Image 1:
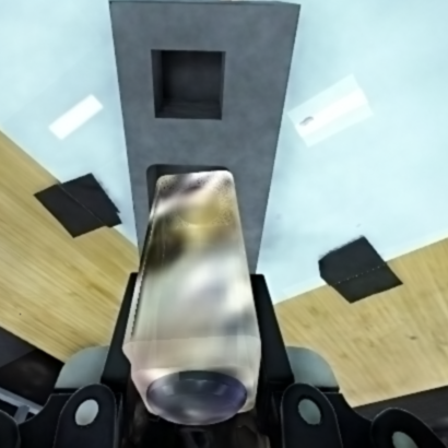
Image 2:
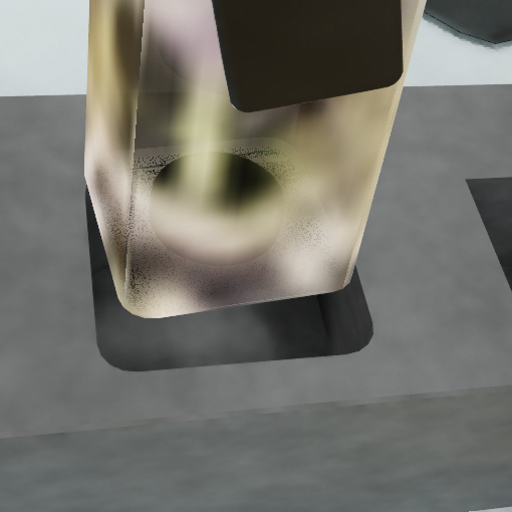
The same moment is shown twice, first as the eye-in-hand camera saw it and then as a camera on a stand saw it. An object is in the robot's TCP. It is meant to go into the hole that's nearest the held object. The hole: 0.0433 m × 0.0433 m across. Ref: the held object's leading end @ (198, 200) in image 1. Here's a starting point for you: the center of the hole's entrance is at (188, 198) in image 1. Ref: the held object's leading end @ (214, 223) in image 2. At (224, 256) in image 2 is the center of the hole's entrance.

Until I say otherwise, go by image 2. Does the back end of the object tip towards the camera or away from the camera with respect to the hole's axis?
Away
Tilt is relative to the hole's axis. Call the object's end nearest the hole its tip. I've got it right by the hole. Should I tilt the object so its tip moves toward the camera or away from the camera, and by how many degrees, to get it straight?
Tip away from the camera, 2°
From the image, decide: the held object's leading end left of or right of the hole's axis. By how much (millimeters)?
2.2 mm left
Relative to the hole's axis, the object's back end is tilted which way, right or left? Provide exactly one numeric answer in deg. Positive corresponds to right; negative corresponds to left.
1
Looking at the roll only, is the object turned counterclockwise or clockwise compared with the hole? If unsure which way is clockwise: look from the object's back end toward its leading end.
Counterclockwise
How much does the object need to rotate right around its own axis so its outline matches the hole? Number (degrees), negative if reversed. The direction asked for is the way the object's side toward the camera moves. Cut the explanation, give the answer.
-7
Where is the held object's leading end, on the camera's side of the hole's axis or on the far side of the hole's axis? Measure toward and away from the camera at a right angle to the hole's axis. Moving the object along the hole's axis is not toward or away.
Far side
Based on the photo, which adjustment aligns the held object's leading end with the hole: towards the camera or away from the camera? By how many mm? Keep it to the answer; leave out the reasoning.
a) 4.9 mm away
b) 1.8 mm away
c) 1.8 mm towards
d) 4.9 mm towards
d
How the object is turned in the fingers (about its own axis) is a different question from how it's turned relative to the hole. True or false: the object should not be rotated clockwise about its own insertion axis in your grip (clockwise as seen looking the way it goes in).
False
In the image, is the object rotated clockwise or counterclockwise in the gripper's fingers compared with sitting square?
counterclockwise
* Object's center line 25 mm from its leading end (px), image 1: (197, 239)
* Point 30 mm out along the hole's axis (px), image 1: (184, 244)
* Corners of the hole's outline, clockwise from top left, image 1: (145, 163), (231, 166), (226, 229), (150, 226)
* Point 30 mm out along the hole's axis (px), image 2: (240, 119)
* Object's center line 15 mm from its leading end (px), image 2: (224, 155)
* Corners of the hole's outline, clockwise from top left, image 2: (82, 170), (324, 160), (381, 351), (99, 374)
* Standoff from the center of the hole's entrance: 2.5 mm
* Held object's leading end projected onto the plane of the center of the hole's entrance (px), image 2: (213, 233)
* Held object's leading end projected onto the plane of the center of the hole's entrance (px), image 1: (198, 197)
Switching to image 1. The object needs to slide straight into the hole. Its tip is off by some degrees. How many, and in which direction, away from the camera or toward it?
2 degrees, toward the camera.
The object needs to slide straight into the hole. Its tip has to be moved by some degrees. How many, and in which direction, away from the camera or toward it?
2 degrees, away from the camera.
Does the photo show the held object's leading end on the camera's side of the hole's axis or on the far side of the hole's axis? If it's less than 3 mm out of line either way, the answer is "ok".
ok
